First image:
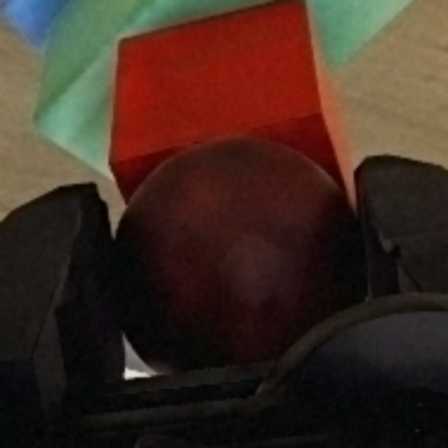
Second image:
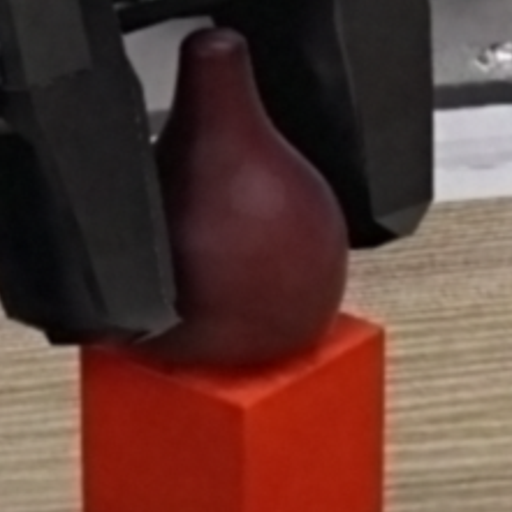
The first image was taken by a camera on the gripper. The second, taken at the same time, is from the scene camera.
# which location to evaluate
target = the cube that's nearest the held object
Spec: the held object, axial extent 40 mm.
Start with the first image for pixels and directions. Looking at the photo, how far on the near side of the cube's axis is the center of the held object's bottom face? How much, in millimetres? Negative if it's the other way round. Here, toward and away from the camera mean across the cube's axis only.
0.1
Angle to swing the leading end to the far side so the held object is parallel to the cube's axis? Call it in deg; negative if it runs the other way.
-4
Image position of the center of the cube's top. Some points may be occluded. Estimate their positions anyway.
[240, 216]
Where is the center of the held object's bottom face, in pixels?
[236, 224]
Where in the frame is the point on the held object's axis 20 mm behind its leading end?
[243, 329]
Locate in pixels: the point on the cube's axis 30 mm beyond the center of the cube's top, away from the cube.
[250, 394]
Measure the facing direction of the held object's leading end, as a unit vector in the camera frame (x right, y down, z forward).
[-0.07, -0.55, 0.83]
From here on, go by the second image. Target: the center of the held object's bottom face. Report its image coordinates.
[225, 323]
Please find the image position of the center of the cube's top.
[230, 333]
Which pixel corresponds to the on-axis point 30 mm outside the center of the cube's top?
[228, 119]
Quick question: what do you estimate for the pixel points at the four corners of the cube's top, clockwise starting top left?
[71, 342], [215, 265], [388, 324], [245, 405]
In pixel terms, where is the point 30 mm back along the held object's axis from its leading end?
[215, 103]
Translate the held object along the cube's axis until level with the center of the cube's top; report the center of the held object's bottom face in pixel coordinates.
[225, 334]
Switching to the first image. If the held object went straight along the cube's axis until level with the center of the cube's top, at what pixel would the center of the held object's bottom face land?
[236, 216]
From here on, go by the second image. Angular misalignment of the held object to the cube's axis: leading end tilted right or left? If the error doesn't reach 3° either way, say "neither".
neither
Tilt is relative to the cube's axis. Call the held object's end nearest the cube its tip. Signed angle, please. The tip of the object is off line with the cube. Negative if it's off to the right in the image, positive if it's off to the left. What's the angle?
-2°
